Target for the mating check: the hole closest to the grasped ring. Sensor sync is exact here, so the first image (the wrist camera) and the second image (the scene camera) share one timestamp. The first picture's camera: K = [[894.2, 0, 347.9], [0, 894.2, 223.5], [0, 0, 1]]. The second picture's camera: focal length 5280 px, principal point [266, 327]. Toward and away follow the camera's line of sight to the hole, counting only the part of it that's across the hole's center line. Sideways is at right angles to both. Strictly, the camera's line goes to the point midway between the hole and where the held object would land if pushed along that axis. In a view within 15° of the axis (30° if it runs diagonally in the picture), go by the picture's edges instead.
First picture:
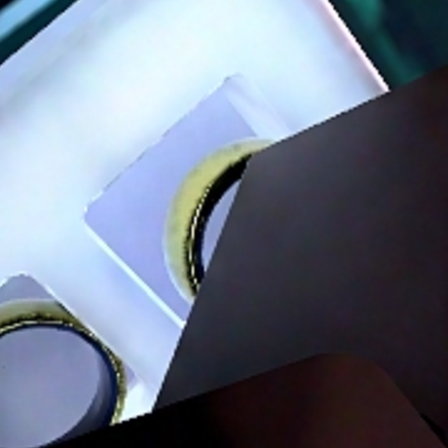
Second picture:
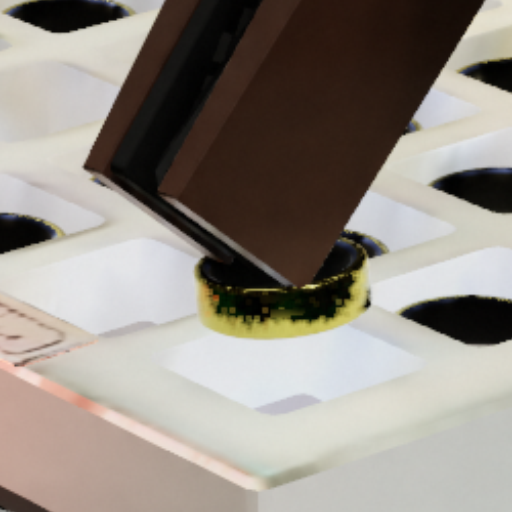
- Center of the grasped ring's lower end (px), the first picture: [250, 230]
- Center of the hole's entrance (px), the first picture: [227, 218]
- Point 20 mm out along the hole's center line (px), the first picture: [293, 253]
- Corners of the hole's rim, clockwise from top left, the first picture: [75, 217], [238, 68], [356, 218], [216, 359]
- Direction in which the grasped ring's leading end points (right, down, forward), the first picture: [-0.55, -0.23, 0.81]
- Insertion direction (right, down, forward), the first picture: [-0.48, -0.20, 0.85]
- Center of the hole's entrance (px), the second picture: [288, 360]
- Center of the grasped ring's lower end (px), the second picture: [285, 311]
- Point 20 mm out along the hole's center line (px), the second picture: [286, 220]
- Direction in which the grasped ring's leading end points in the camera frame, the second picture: [0.09, 0.94, 0.33]
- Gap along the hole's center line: 7.1 mm
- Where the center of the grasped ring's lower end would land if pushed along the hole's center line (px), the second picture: [285, 360]
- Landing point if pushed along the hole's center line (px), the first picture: [229, 219]
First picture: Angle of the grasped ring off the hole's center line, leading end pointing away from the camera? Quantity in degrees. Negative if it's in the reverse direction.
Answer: -5.0
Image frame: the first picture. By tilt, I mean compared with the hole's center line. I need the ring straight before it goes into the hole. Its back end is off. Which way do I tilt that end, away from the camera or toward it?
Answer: Toward the camera.
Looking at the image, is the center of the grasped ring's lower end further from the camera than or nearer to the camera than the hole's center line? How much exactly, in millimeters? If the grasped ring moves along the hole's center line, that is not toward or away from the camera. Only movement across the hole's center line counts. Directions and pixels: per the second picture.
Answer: Further, 0.1 mm
